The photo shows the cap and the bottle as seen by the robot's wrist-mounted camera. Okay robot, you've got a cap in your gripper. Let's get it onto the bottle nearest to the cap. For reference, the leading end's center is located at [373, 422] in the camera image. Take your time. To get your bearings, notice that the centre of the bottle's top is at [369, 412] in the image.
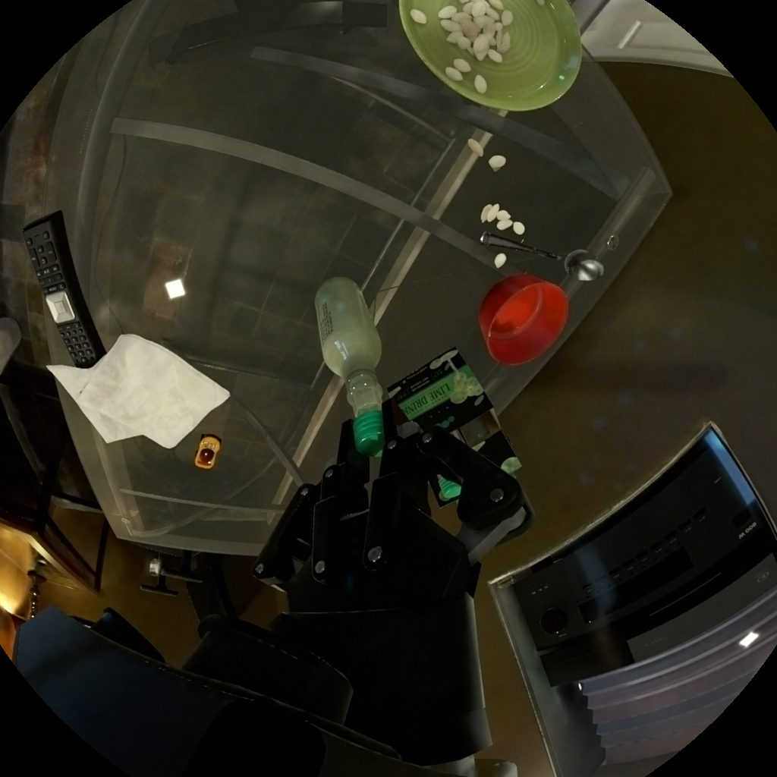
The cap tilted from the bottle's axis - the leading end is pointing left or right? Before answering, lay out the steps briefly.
Leading end at [373, 422]
10 mm back along its center line: [376, 436]
If it were straight, that would be at [377, 435]
The difference has a component of 1.7 px left
At about 1.69 px/mm, that's 1.7 / 1.69 = 1.0 mm
Its rear end leans asin(1.0 / 10) = 6° that way, so its leading end points right
=> right
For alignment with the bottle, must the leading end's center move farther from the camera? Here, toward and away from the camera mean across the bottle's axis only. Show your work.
Leading end at [373, 422], bottle at [369, 412]
Gap along the axis ≈ 14.8 mm
Pushed straight on, it lands at [368, 405]
Its miss has a component of 7.2 px closer to the camera
Scale that way ≈ 1.0 px/mm
Offset = 7.2 / 1.0 = 7.2 mm
=> yes
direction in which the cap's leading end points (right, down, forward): [-0.15, -0.71, 0.68]
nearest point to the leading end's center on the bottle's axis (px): [374, 429]
